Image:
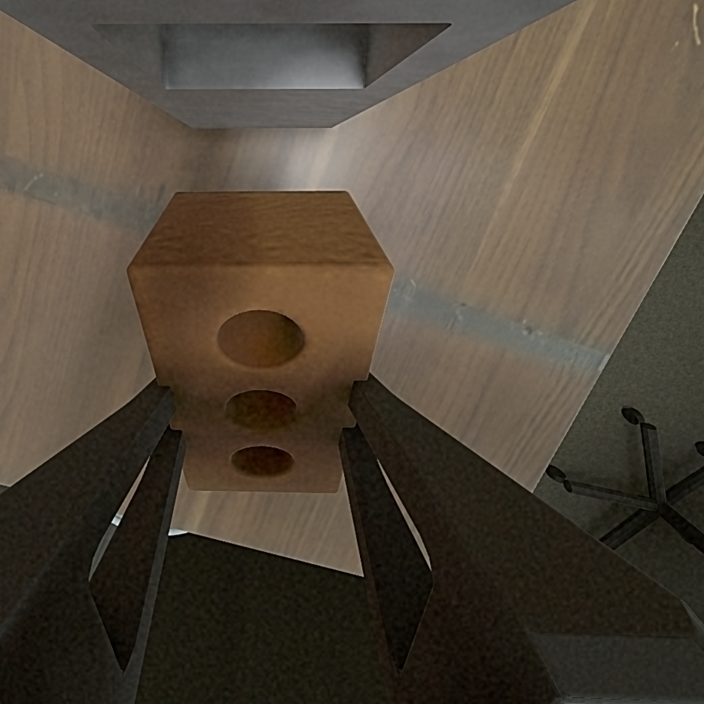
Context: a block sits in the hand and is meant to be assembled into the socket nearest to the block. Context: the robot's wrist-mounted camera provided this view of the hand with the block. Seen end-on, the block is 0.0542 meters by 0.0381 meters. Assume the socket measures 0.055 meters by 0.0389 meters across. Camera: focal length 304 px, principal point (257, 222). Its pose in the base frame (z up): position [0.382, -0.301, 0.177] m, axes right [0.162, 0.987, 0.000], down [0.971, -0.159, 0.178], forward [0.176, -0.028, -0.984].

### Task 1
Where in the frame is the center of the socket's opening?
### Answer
(267, 65)
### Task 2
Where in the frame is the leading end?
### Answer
(260, 220)
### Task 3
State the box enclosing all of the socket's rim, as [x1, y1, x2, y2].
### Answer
[88, 22, 454, 89]
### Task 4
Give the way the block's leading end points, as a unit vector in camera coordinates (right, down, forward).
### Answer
[-0.02, -0.87, -0.49]
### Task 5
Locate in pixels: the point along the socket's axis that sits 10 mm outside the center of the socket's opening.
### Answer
(267, 115)
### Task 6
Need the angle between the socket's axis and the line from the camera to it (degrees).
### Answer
73 degrees
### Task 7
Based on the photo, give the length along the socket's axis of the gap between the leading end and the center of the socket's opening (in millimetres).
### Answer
34 mm
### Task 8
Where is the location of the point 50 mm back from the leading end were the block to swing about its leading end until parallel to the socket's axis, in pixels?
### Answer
(260, 395)
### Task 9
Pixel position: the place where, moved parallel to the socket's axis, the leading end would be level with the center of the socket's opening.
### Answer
(259, 73)
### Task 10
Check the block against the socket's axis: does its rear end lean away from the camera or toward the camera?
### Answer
away
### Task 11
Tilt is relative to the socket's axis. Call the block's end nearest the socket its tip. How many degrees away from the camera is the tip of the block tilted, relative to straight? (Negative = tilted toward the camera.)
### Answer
-19°
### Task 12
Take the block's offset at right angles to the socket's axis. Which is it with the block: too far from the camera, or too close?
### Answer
Too far from the camera, 6 mm.
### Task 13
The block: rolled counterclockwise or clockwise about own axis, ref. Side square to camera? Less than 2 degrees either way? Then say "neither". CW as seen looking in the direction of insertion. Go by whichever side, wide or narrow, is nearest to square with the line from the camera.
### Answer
neither
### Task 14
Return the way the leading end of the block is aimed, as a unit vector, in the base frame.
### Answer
[-0.94, 0.14, 0.32]
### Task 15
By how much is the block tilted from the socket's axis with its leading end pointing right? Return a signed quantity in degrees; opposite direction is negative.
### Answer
0
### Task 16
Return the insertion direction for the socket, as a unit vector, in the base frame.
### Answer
[-0.99, 0.16, 0.00]
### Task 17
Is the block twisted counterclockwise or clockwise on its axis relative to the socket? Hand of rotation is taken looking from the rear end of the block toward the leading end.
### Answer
counterclockwise
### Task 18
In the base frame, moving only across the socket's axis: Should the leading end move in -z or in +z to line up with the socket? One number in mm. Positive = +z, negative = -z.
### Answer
6
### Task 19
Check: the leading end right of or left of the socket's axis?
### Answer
left
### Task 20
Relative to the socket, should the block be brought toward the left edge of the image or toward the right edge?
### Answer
It should be brought toward the right edge.
